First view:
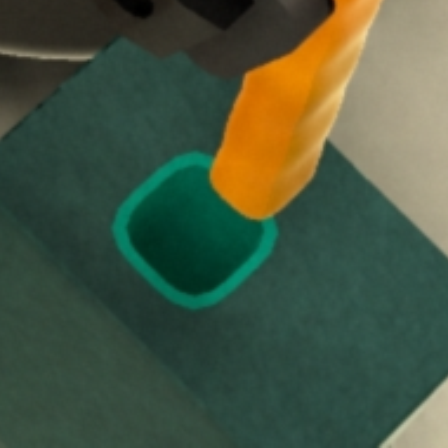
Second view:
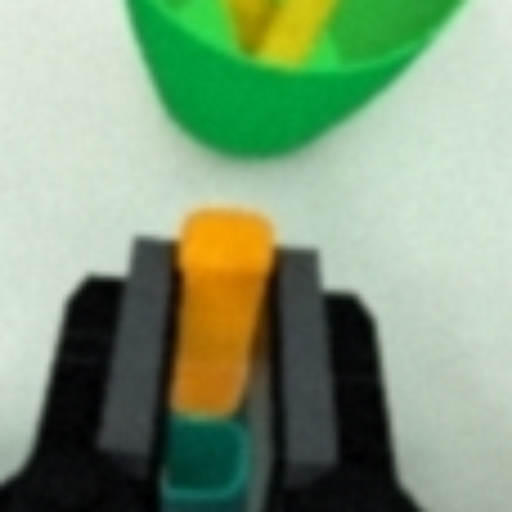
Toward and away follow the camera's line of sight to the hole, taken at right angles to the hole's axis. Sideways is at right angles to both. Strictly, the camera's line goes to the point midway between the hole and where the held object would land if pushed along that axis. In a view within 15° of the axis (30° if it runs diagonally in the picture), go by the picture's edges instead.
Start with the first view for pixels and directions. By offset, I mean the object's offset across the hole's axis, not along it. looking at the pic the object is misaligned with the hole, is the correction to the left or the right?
to the left
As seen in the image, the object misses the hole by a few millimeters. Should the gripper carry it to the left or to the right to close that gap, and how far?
To the left, 2.2 mm
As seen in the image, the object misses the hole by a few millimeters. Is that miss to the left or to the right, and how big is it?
To the right, 2.2 mm
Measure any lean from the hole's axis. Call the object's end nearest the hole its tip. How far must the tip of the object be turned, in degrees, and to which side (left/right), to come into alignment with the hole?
9 degrees, left
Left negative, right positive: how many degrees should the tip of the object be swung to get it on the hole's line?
-9°
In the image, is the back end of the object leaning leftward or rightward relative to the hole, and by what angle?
Leftward, 9°
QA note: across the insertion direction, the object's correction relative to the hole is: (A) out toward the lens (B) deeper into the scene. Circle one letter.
B
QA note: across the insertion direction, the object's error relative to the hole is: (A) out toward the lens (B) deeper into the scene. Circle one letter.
A
